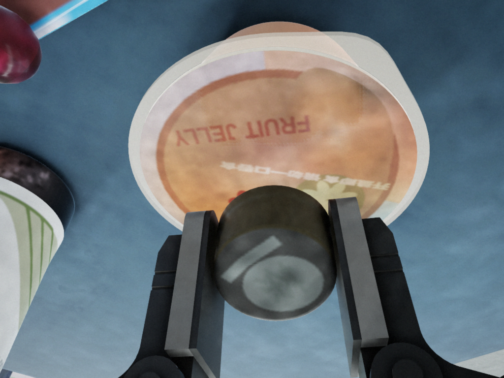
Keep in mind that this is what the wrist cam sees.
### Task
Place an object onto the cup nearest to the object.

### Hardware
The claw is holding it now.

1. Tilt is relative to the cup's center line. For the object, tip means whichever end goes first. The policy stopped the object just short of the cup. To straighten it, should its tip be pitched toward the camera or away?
Its tip should be pitched toward the camera.
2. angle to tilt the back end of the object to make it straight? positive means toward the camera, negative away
-16°
